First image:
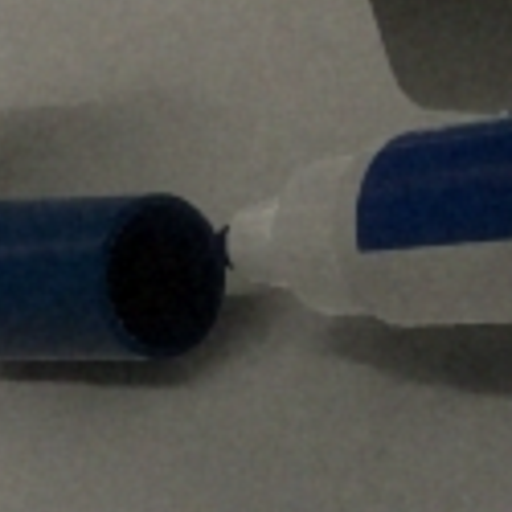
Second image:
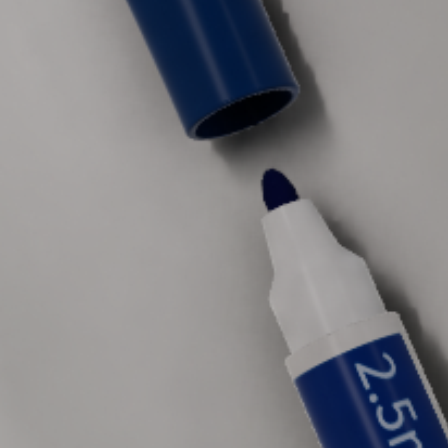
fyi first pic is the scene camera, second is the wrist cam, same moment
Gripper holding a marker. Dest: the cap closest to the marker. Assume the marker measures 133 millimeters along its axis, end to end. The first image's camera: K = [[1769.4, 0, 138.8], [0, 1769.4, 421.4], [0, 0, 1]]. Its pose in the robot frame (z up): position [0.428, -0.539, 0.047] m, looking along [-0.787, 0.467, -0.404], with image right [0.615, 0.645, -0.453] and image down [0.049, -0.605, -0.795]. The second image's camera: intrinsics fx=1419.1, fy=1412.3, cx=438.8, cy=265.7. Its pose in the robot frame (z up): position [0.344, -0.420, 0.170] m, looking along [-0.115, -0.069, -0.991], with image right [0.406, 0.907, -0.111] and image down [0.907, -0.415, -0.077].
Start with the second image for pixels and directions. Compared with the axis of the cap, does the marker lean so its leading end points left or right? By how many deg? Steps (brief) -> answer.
Leading end at (268, 169)
30 mm back along its center line: (359, 379)
If it were straight, that would be at (360, 380)
The difference has a component of 0.9 px left
At about 7.91 px/mm, that's 0.9 / 7.91 = 0.1 mm
Its tail end leans asin(0.1 / 30) = 0° that way
Answer: 0 degrees

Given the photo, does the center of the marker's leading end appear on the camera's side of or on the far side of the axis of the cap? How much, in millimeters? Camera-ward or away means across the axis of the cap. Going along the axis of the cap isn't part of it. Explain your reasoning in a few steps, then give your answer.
The second image: leading end at (268, 169), cap at (244, 114)
The first image: leading end at (213, 248), cap at (164, 276)
Let g be the gap along the axis, d the offset away from the second image's camera, and s the offset to the right in the second image
s ≈ 0.0 mm
In the second image it looks 7.7 mm out along the axis: 0.97 g + 0.26 d = 7.7
In the first image it looks -2.5 mm across the axis (down is positive): 0.91 d - 0.42 s = -2.5
Solving: g = 8.7 mm, d = -2.7 mm
Answer: Camera's side, 2.7 mm

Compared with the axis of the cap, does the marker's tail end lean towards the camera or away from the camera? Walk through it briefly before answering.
If it were straight, the marker would be seen about 77° from end-on
It's seen about 75° from end-on
Its tail end leans 77 - 75 = 2° towards the camera, so its leading end points away from the camera
Answer: Towards
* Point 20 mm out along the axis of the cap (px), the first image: (307, 274)
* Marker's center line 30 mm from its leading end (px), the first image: (454, 225)
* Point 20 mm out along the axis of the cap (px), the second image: (304, 250)
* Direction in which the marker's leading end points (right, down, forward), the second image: [-0.40, -0.90, 0.15]
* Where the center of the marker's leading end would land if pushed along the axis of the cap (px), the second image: (241, 109)
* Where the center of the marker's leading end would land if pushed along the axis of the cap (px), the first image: (154, 250)
